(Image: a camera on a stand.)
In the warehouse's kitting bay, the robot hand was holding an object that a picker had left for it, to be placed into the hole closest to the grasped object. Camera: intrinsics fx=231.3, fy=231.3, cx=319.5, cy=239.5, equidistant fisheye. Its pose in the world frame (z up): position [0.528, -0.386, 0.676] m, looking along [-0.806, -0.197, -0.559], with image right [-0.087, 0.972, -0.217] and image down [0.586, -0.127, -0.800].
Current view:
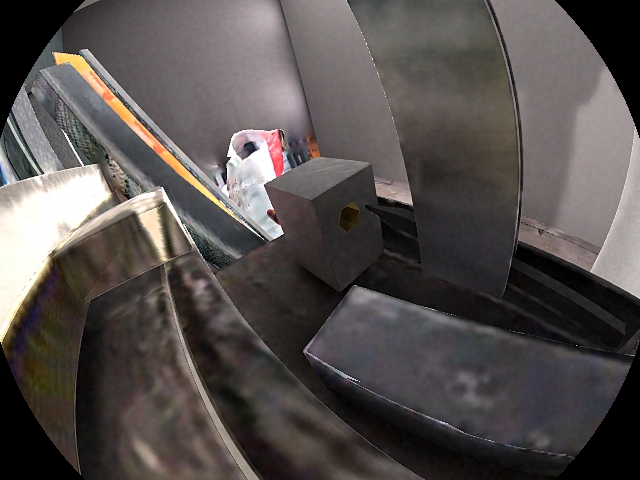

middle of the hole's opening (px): [349, 217]
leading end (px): [365, 206]
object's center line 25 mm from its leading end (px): [431, 233]
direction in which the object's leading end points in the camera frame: [-0.67, -0.39, 0.63]
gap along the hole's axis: 3 mm
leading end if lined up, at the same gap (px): [356, 220]
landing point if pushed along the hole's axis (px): [358, 203]

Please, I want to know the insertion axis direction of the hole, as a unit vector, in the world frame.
[-0.71, -0.71, 0.00]

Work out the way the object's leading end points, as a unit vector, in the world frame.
[-0.68, -0.73, 0.11]

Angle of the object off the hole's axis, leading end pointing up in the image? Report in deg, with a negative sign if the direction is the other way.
+4

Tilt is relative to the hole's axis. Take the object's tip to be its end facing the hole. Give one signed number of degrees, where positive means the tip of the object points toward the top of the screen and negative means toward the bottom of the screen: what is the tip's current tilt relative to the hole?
4

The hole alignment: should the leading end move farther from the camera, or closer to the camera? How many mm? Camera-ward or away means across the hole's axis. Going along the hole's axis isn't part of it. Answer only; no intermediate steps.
2 mm closer

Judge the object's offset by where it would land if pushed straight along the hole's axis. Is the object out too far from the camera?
Yes

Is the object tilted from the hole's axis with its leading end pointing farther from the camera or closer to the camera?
closer

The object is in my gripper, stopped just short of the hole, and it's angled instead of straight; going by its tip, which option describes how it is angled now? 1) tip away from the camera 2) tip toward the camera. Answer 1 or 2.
2
